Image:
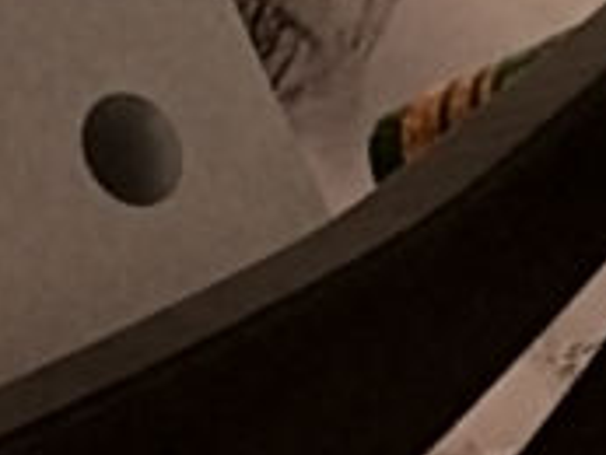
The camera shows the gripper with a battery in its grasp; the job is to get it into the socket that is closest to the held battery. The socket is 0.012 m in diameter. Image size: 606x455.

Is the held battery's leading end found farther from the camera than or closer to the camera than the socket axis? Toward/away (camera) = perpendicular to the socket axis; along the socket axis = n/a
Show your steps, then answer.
Leading end at (406, 170), socket at (133, 149)
Gap along the axis ≈ 31.1 mm
Pushed straight in, it lands at (204, 246)
Its miss has a component of 22.7 px farther from the camera
Scale that way ≈ 7.83 px/mm
Offset = 22.7 / 7.83 = 2.9 mm
Final answer: Farther

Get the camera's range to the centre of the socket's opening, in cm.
10.4 cm

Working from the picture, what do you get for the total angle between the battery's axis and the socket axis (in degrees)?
2°
